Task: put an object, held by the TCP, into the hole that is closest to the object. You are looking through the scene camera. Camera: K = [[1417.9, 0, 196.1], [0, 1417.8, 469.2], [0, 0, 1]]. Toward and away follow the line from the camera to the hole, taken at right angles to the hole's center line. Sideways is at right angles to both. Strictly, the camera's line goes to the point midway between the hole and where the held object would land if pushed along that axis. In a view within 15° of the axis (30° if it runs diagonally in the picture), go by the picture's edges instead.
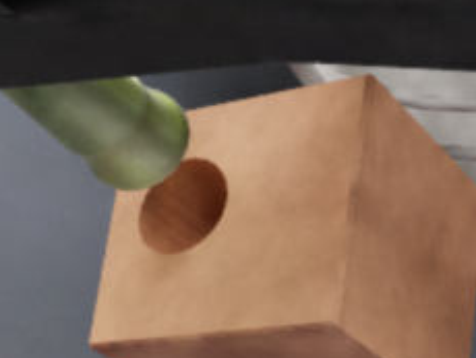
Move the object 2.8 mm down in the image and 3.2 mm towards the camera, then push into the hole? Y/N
No. That move goes the wrong way. Shift the object 2.8 mm down in the image and 3.2 mm away from the camera. Then push it straight in.
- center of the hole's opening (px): [182, 207]
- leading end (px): [151, 150]
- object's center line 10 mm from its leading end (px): [93, 103]
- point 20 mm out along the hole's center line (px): [67, 121]
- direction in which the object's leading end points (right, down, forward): [0.54, 0.28, 0.80]
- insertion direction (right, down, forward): [0.57, 0.28, 0.77]
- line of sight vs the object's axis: 46°
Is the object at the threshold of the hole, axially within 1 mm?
no
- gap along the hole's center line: 11.5 mm
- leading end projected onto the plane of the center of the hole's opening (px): [214, 198]
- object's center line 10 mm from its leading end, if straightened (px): [90, 103]
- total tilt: 2°
